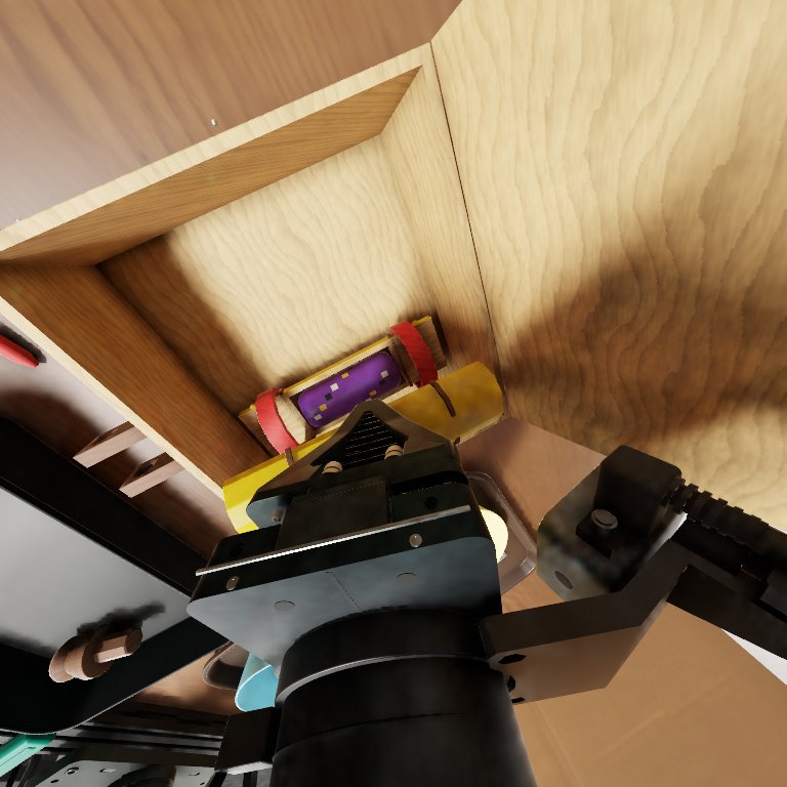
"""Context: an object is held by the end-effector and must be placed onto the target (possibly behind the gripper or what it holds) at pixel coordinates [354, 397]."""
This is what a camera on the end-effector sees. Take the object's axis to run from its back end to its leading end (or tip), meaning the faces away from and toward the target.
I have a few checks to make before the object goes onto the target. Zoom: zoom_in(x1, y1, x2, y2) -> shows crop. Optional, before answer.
zoom_in(190, 240, 580, 630)
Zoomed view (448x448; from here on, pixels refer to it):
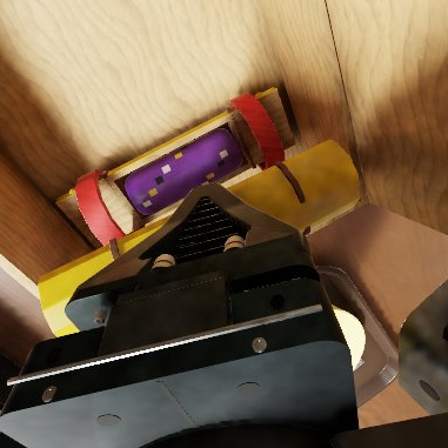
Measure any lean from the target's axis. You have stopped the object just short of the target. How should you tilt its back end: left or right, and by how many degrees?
Left, 6°
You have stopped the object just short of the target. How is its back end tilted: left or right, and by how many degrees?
Right, 6°
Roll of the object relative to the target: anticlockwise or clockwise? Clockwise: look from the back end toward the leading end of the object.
Clockwise
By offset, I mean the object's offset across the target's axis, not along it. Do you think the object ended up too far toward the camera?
No
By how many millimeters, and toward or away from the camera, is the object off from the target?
12 mm away from the camera.
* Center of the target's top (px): (189, 181)
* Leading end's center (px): (213, 232)
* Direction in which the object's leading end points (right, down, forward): [-0.39, -0.40, 0.83]
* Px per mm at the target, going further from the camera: 1.5
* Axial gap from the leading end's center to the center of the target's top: 40 mm
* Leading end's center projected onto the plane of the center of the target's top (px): (198, 195)
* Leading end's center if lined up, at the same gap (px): (202, 216)
